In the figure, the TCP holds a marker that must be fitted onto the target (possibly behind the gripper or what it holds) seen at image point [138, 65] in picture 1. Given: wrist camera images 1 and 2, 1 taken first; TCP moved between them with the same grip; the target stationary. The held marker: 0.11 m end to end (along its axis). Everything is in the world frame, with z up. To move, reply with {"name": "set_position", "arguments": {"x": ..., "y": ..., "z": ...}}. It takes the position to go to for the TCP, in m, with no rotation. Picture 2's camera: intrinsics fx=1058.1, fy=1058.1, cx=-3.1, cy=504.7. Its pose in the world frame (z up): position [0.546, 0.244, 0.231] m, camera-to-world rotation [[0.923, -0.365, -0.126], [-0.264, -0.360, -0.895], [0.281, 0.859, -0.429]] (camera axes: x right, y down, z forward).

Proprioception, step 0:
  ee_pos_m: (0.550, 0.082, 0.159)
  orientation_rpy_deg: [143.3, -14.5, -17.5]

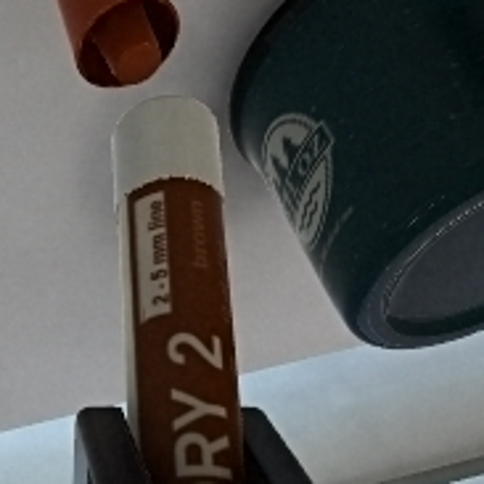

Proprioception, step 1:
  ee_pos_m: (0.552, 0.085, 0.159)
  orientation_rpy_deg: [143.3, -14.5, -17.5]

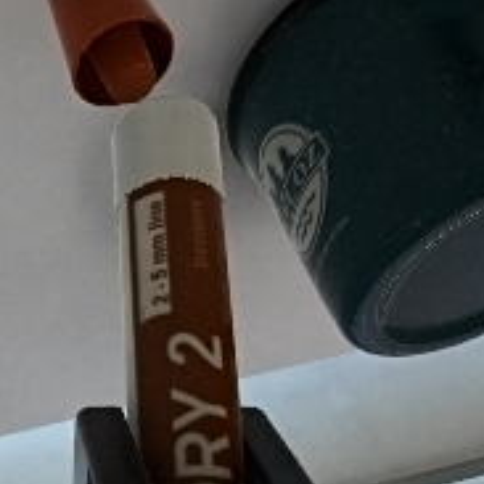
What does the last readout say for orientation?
[143.3, -14.5, -17.5]

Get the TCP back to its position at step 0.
{"name": "set_position", "arguments": {"x": 0.550, "y": 0.082, "z": 0.159}}
